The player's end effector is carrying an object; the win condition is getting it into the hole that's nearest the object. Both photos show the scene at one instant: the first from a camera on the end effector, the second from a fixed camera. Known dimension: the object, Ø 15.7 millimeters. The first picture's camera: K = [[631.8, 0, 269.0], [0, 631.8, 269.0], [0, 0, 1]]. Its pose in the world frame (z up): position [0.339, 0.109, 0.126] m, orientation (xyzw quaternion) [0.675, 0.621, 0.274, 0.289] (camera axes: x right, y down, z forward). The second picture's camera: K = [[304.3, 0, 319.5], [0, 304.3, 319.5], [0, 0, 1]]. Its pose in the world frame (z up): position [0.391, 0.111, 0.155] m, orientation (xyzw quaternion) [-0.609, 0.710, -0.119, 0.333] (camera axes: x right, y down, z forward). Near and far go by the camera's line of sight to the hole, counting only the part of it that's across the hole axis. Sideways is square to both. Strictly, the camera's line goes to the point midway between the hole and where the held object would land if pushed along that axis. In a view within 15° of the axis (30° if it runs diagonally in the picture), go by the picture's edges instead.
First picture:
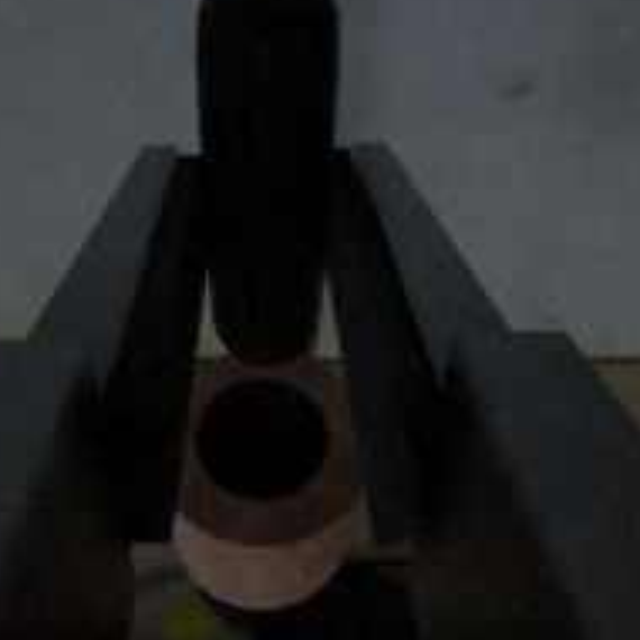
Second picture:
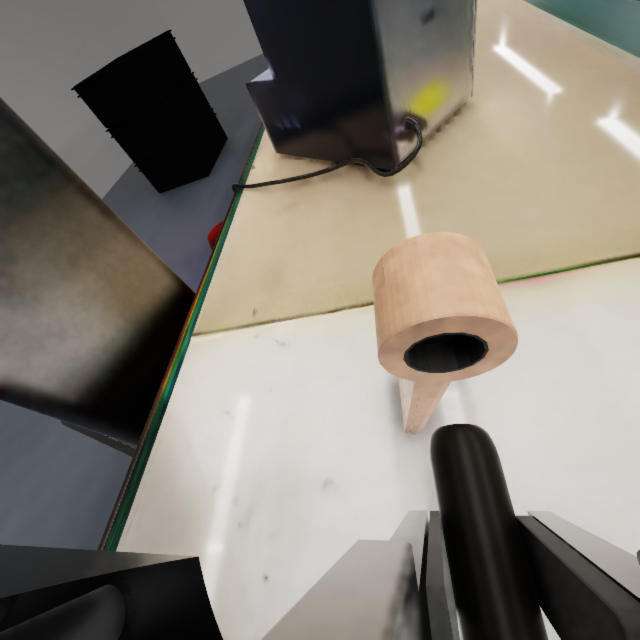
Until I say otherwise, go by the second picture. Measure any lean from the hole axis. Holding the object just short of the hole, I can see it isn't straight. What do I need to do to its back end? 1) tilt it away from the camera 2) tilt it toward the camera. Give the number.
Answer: 1
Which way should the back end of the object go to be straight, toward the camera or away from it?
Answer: Away from the camera, by 2°.
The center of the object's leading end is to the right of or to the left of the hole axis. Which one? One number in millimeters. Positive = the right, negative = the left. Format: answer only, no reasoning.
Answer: -0.9
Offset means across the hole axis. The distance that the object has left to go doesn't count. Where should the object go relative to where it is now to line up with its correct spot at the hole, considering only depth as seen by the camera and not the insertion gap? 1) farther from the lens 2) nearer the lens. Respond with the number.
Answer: 2
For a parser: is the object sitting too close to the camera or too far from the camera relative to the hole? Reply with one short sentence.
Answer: It is too far from the camera.
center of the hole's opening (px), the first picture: (262, 435)
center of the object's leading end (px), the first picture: (265, 335)
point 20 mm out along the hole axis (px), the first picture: (262, 367)
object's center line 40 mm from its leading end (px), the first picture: (267, 114)
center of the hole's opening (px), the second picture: (444, 354)
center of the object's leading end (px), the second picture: (457, 429)
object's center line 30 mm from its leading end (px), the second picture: (490, 580)
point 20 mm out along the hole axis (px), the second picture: (460, 427)
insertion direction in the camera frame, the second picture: [0.05, -0.80, 0.60]
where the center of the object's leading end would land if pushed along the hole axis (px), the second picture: (443, 366)
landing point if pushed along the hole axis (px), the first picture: (264, 400)
